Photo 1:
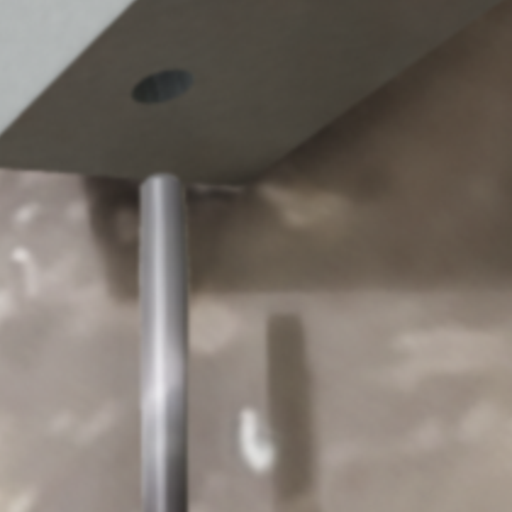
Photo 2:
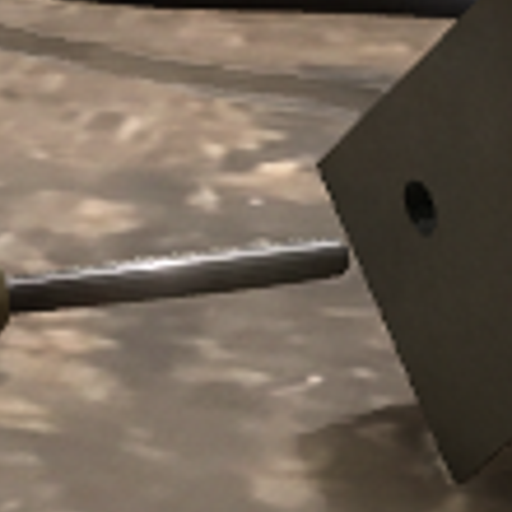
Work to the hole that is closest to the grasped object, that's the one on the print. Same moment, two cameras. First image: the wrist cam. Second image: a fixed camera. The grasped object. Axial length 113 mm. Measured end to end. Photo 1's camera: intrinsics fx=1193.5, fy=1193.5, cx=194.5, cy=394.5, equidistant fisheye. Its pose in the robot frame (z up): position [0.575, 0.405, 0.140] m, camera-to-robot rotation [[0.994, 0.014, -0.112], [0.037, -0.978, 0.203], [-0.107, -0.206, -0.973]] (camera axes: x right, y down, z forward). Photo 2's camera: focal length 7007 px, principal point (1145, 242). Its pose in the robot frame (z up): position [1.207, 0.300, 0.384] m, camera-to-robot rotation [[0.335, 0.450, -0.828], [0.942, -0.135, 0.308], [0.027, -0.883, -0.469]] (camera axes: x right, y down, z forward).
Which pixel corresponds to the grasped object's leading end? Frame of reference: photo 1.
(162, 179)
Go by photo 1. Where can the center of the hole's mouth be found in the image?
(162, 86)
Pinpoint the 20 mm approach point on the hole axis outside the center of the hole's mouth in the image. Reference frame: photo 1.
(216, 267)
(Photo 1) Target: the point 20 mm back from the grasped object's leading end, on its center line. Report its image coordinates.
(166, 368)
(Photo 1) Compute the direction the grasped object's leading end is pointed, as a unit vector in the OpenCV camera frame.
[-0.03, -0.97, 0.26]
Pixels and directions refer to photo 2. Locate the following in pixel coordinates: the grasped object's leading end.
(346, 255)
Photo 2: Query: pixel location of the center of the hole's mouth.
(420, 207)
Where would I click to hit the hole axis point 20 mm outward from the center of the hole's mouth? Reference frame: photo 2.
(258, 257)
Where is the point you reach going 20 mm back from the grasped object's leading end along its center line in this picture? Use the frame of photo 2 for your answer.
(165, 278)
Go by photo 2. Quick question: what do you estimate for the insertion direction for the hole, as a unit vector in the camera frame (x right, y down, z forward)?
[0.80, -0.26, 0.54]
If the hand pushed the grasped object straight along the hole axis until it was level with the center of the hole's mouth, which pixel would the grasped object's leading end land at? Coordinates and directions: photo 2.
(407, 236)
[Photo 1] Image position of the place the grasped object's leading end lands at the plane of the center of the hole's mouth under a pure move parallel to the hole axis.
(143, 114)
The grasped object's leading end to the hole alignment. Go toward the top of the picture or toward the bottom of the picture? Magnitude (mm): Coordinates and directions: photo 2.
2.6 mm up
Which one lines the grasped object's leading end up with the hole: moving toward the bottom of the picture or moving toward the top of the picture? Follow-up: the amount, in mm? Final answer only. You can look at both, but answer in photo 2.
2.6 mm up
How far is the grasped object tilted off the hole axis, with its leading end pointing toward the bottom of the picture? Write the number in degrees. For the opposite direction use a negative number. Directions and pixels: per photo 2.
10
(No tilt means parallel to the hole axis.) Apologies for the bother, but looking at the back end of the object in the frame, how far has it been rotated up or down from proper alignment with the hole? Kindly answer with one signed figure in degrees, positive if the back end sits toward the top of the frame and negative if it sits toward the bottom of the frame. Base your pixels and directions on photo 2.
+10°
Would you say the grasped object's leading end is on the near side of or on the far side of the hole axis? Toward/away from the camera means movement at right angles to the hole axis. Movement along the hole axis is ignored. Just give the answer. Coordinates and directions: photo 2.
Far side
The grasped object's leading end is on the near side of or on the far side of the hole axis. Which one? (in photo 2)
Far side
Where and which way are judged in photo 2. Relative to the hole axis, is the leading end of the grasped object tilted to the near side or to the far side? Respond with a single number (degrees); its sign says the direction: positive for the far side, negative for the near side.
-10
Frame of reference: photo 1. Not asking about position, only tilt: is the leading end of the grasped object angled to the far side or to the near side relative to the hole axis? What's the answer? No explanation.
Far side
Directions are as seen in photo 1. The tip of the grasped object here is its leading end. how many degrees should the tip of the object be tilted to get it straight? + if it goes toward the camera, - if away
+3°
